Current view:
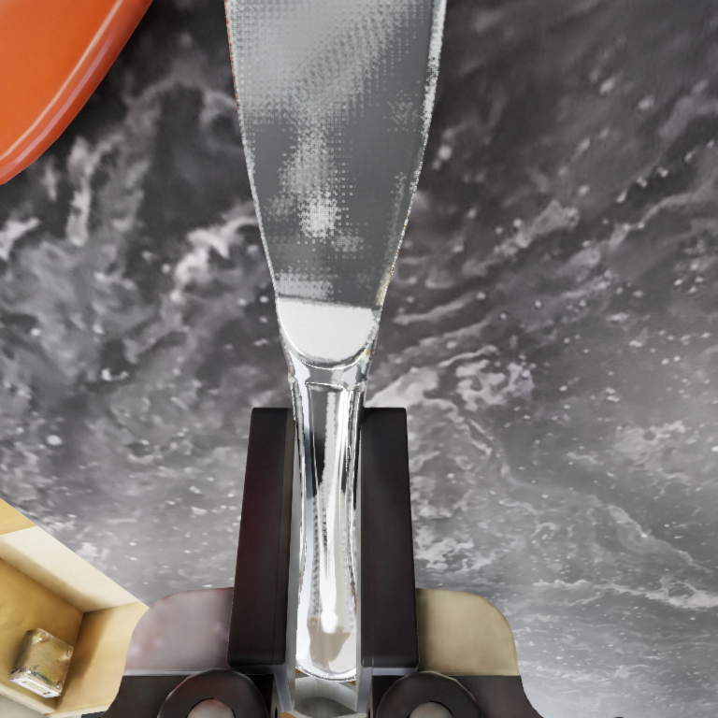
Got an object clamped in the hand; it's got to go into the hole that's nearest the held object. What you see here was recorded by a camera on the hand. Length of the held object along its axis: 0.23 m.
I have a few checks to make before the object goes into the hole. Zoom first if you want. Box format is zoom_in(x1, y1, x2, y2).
zoom_in(230, 498, 450, 718)
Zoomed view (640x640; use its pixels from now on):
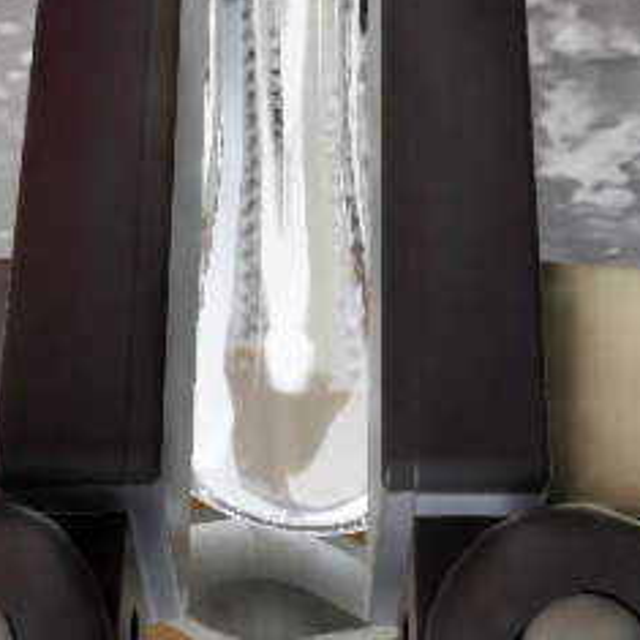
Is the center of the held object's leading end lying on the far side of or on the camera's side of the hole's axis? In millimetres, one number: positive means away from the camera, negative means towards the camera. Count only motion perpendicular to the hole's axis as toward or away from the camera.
4
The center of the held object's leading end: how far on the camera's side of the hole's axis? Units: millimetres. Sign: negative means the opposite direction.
-4
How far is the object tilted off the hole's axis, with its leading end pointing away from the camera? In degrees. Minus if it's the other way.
0
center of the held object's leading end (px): [288, 512]
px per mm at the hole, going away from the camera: 12.5
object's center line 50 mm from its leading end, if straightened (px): [260, 230]
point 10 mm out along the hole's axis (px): [250, 534]
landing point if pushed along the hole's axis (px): [288, 518]
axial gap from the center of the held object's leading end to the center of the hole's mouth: 1 mm
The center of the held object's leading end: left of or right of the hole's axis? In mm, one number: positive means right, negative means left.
3
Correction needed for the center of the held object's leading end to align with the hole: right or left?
left
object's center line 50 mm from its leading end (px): [281, 225]
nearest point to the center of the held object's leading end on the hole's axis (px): [255, 572]
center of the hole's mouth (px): [256, 578]
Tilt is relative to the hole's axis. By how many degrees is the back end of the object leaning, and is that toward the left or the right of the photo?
2°, toward the right.
